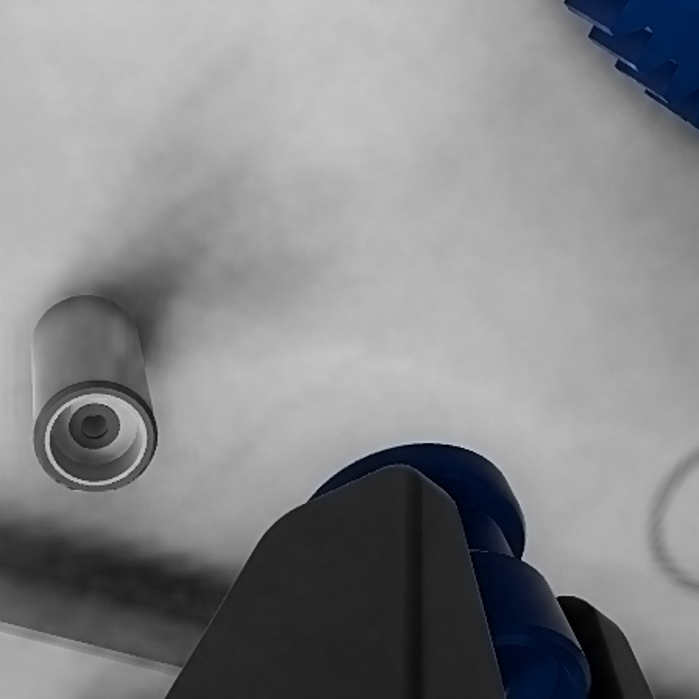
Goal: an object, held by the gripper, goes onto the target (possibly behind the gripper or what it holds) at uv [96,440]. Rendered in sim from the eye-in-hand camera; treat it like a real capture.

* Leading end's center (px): (399, 528)
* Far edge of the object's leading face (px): (414, 604)
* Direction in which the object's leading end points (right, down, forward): [-0.21, -0.59, 0.78]
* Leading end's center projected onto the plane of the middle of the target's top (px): (359, 440)
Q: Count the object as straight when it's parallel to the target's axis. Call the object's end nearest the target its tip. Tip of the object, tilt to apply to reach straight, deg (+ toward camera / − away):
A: -15°
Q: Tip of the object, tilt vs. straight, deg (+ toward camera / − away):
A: 15°
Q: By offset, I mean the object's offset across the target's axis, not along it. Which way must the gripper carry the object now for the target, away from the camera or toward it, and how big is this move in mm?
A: Toward the camera, 5.5 mm.
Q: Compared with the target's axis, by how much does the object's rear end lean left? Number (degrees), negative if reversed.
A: -1
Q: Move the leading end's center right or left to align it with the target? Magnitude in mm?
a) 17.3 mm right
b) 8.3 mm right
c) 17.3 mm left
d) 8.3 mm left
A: c
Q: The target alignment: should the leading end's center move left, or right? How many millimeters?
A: Left, 17.3 mm
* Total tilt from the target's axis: 15 deg
